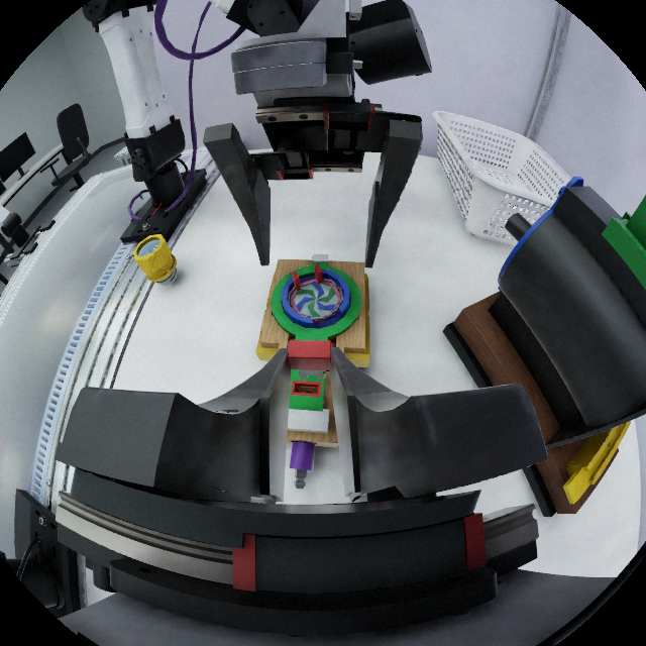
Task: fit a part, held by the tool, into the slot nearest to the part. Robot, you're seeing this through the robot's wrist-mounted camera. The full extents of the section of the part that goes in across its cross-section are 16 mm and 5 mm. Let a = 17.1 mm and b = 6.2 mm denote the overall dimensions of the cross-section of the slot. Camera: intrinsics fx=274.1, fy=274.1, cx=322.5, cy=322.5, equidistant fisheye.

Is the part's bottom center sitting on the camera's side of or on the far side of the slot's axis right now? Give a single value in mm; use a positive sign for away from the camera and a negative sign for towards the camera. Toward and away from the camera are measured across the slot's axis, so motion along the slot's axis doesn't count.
-2.5
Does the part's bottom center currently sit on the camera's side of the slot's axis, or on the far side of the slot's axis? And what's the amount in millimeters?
Camera's side, 2.5 mm
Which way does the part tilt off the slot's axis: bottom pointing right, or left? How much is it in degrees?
0°
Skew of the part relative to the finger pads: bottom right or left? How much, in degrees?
0°
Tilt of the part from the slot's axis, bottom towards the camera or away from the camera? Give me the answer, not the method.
Away
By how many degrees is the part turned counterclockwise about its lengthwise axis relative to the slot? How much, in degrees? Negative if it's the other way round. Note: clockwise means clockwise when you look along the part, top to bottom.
3
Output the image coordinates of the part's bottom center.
(312, 377)
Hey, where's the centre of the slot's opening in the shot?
(306, 388)
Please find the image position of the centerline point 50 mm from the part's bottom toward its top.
(309, 350)
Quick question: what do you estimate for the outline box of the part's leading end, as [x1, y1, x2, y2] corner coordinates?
[301, 374, 323, 379]
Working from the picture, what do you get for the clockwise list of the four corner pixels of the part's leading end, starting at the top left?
(302, 374), (323, 374), (323, 379), (301, 379)
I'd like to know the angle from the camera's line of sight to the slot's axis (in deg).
18°
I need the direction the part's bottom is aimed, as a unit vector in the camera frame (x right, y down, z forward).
[0.00, 0.45, 0.89]
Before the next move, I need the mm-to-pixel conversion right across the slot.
1.3
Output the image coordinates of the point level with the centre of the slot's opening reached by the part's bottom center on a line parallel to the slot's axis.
(314, 389)
